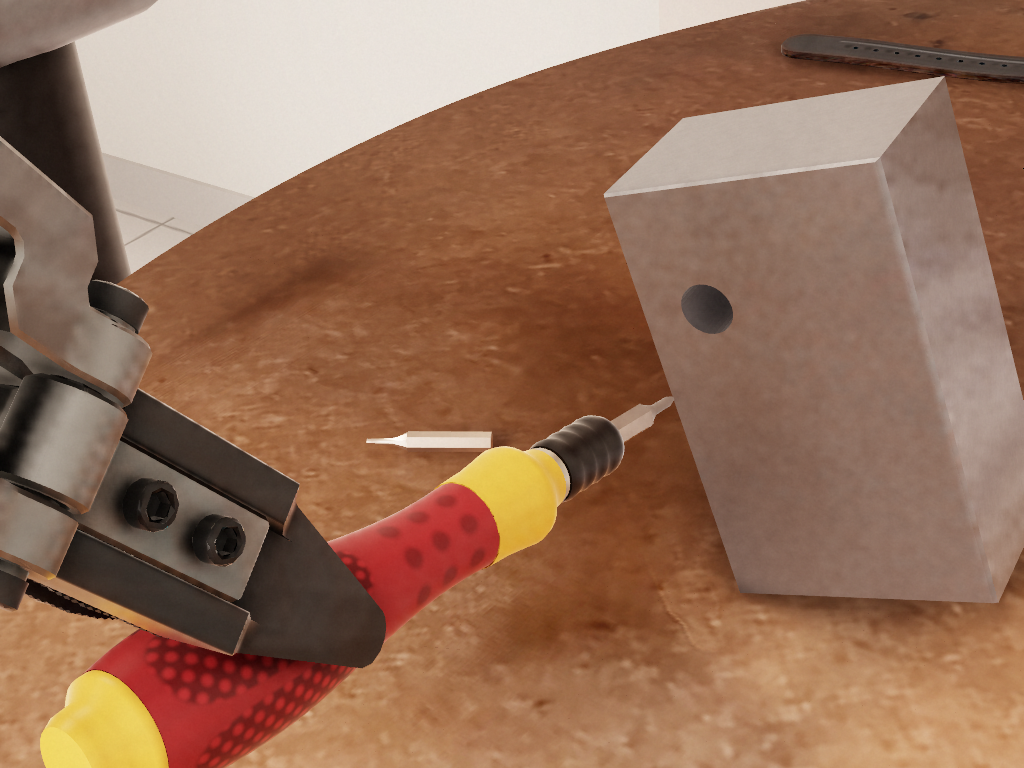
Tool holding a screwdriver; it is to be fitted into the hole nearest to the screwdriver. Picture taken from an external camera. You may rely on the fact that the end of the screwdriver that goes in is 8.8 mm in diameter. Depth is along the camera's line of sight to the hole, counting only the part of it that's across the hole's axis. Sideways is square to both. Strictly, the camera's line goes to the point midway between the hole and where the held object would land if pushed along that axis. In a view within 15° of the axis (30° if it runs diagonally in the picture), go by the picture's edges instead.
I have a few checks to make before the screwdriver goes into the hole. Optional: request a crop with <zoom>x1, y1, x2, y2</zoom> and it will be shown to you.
<zoom>500, 240, 860, 600</zoom>
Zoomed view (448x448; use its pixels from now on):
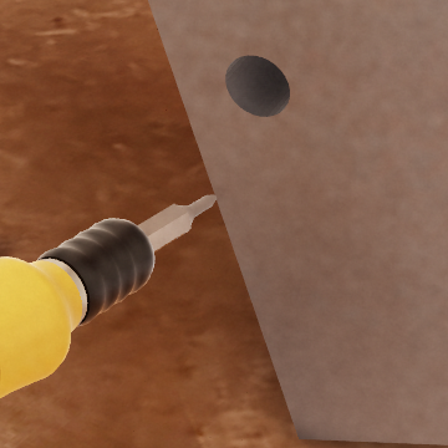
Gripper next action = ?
Swing the screwdriver's back end 12.6° to the right and 3.2° further from the camera, pivoting on its leading end. Shift the screwdriver 5.2 mm to the left and 2.9 mm nearer to the camera. Then slide it straight in.
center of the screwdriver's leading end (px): (215, 196)
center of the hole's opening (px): (257, 86)
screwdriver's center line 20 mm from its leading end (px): (129, 249)
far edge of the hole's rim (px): (240, 107)
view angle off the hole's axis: 38.7°
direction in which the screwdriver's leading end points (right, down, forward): [0.62, -0.33, 0.71]
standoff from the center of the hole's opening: 20.7 mm
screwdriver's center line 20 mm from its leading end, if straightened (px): (149, 277)
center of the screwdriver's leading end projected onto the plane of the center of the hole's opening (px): (275, 121)
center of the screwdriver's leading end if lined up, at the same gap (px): (195, 160)
